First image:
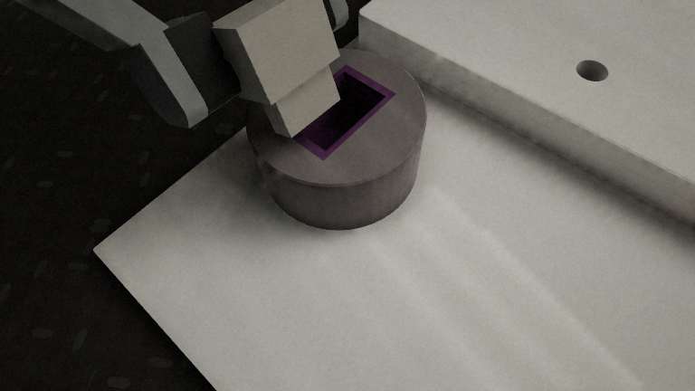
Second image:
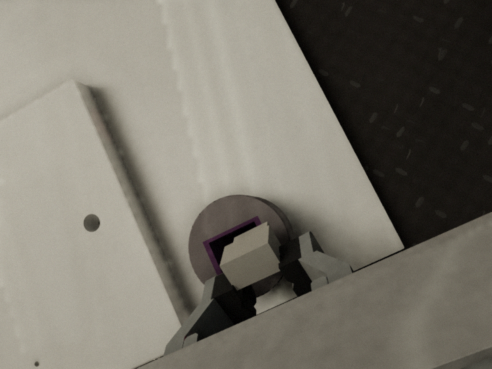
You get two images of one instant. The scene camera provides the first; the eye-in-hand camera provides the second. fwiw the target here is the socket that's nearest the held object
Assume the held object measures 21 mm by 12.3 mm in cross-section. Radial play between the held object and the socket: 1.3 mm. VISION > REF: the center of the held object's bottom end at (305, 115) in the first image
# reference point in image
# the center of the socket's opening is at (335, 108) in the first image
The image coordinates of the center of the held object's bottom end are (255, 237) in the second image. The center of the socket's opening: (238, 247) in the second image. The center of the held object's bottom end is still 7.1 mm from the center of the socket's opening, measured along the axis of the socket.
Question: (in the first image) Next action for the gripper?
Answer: Swing the held object's rear end 12 degrees to the right and 20 degrees toward the viewer, pivoting on its leading end. Move the held object 8 mm to the right and 7 mm away from the viewer. Then slide it straight in.
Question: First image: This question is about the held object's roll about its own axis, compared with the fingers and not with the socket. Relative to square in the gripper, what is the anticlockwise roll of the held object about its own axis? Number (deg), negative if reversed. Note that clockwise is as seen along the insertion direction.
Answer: 0
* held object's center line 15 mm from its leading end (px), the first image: (281, 55)
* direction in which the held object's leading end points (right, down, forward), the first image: [0.29, 0.73, 0.62]
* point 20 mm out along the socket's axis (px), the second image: (227, 251)
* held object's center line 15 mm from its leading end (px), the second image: (253, 253)
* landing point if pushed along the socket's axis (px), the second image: (258, 236)
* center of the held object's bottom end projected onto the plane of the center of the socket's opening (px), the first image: (309, 134)
